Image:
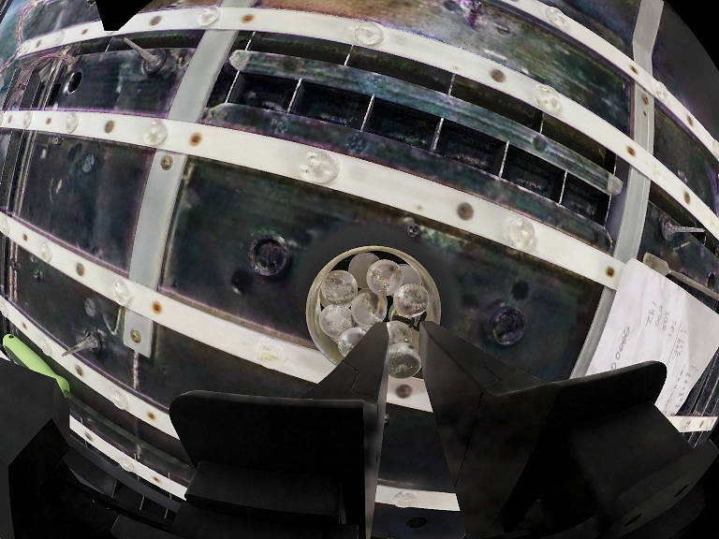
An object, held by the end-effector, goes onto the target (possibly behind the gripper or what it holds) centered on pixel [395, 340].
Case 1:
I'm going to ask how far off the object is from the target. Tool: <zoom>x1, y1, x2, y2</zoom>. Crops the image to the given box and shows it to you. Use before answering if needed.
<zoom>340, 290, 440, 390</zoom>
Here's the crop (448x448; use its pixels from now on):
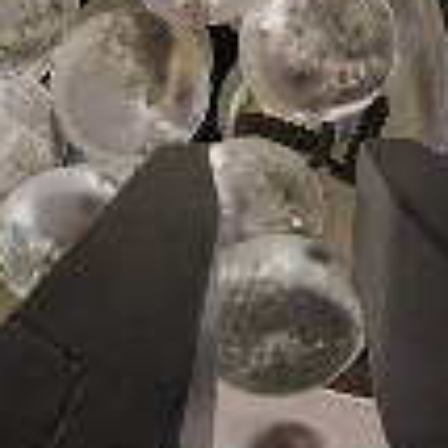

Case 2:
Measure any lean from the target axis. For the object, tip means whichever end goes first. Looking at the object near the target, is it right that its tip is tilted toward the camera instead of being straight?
Yes

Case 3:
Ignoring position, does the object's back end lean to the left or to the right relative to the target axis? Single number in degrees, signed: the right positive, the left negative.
-4
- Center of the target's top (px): (248, 223)
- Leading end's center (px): (276, 311)
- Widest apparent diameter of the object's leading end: 189 px
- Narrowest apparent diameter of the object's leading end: 153 px
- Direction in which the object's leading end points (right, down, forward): [0.03, -0.30, 0.95]
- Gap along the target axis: 21.8 mm
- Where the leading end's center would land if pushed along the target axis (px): (252, 225)
